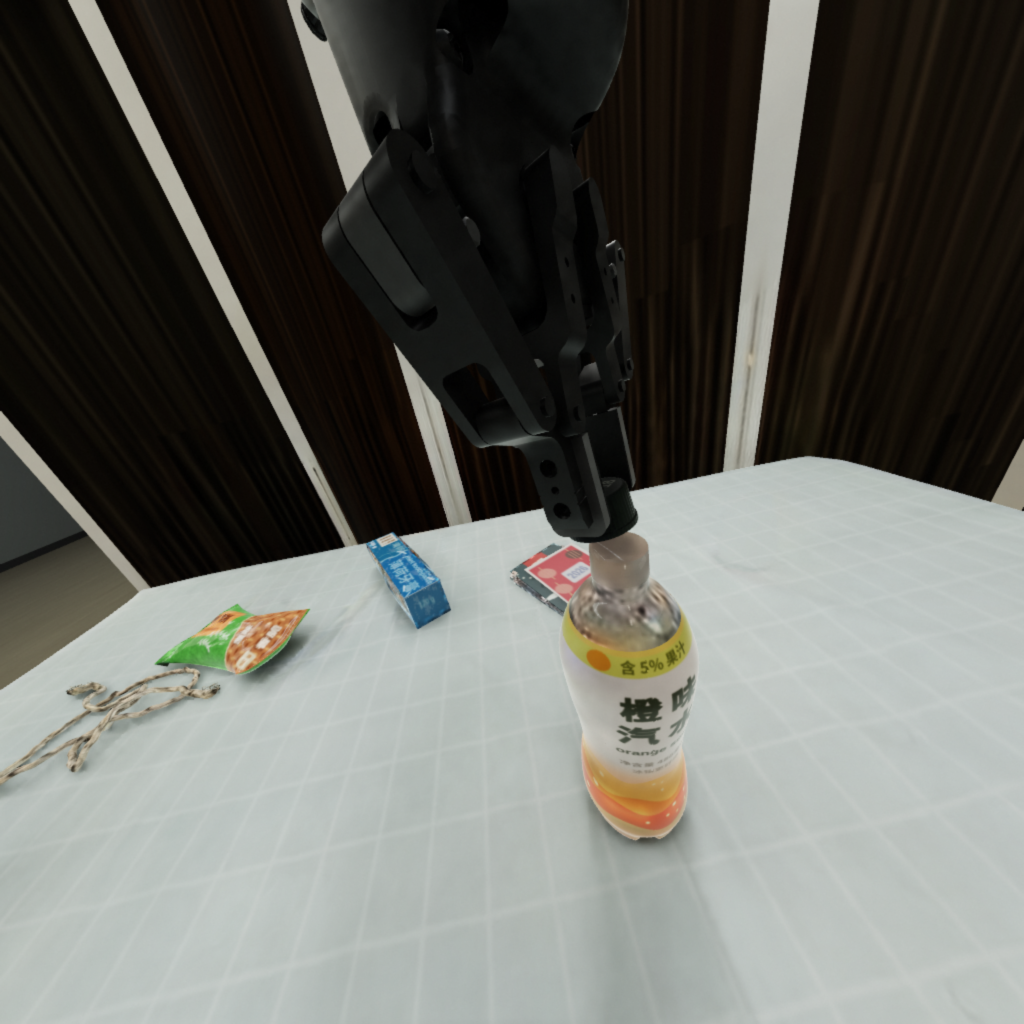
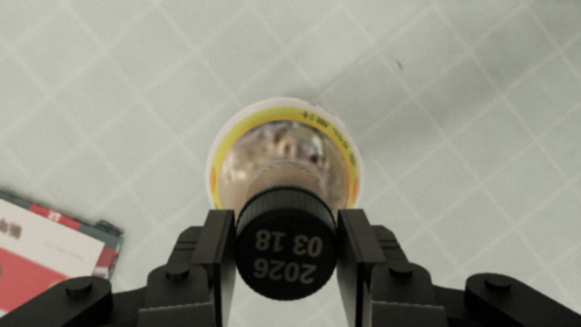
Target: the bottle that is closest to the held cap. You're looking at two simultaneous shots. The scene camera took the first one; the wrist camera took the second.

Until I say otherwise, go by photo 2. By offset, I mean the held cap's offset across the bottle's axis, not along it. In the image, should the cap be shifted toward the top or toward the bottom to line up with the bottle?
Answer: Toward the top

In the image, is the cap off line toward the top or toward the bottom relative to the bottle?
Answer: Toward the bottom
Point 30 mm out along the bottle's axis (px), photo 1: (614, 482)
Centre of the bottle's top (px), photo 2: (284, 204)
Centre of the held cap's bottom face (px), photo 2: (285, 231)
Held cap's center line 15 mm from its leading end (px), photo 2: (286, 254)
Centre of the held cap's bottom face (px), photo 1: (601, 524)
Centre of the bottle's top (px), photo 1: (617, 545)
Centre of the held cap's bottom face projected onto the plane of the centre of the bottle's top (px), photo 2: (285, 224)

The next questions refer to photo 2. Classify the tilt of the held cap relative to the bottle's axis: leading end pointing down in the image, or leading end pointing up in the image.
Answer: Up

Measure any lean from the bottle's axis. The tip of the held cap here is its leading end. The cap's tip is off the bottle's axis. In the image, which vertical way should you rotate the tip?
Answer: Down
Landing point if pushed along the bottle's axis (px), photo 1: (603, 543)
